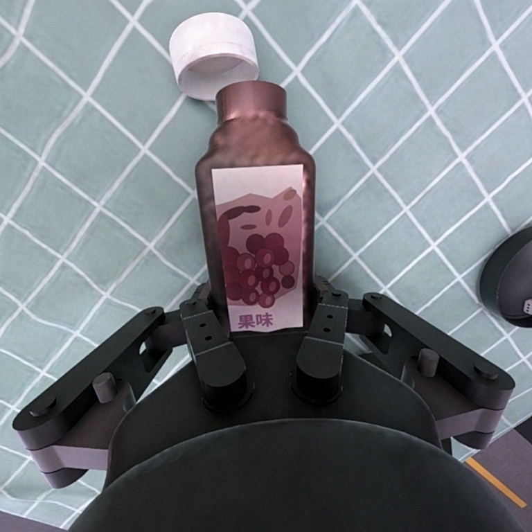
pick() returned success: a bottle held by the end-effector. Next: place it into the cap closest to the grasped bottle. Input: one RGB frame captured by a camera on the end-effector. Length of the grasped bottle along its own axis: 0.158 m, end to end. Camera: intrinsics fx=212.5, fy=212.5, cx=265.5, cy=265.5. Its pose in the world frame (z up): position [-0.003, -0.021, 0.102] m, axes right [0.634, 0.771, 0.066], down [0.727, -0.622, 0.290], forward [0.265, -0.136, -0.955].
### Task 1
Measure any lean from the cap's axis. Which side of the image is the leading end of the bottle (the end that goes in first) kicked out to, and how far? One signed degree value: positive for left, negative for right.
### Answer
-7°
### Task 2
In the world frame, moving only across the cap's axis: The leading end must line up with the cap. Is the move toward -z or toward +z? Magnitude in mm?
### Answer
-z, 2.6 mm
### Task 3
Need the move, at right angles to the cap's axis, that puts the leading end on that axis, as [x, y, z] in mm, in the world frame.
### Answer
[-6.8, -12.4, -2.6]
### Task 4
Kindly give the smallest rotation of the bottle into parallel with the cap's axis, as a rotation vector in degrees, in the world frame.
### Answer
[0, 0, 7]
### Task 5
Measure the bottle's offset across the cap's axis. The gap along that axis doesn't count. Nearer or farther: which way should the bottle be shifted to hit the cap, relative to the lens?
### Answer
Farther
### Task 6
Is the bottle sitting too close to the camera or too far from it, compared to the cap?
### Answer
Too close
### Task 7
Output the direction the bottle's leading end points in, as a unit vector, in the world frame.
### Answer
[-0.81, 0.59, 0.00]
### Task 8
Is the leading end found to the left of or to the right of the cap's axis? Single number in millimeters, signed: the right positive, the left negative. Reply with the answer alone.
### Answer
14.2
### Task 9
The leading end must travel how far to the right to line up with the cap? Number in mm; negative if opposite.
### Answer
-14.2
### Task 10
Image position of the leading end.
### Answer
(251, 99)
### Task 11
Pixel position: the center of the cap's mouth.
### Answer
(219, 80)
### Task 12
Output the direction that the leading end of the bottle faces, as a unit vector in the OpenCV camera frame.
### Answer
[-0.06, -0.96, -0.29]
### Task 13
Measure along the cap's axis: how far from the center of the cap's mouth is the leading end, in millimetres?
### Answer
11.2 mm
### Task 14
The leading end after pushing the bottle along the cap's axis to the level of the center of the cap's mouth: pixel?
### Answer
(246, 72)
